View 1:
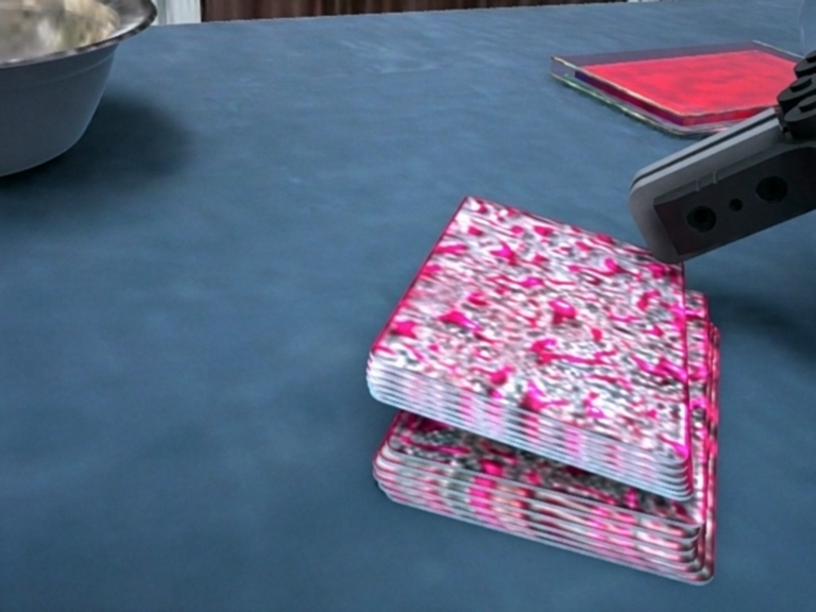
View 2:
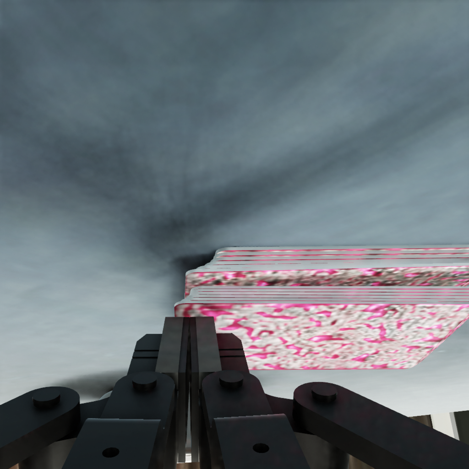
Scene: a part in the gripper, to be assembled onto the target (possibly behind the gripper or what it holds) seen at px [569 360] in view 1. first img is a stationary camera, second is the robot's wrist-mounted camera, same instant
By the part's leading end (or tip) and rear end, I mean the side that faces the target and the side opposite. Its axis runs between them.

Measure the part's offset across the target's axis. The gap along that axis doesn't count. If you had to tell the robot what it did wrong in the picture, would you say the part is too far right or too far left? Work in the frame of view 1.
I'd say it's too far left.

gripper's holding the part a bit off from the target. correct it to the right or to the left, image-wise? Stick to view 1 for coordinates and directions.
to the right

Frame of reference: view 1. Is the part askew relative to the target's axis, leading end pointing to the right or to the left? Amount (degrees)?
left, 8°

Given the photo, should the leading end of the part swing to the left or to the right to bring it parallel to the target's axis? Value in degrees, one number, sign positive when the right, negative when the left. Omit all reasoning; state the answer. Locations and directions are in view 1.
+8

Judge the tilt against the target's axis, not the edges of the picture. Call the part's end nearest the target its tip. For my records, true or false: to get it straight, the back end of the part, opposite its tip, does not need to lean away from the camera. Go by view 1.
True

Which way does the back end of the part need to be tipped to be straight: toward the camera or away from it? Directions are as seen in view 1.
The back end needs to be tipped toward the camera.

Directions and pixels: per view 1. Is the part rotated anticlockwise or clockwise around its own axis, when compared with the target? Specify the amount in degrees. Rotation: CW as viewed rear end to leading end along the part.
anticlockwise, 2°
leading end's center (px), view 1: (551,328)
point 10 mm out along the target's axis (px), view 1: (576,322)
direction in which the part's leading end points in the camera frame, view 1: [-0.20, 0.84, 0.50]
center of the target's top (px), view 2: (323,299)
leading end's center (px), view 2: (324,326)
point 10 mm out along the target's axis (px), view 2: (326,330)
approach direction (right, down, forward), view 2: [-0.06, -0.91, 0.40]
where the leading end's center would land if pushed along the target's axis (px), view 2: (321,304)
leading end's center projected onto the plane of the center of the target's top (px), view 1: (546,357)

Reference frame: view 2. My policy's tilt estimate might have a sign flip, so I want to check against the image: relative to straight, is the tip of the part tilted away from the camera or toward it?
The tip is tilted away from the camera.
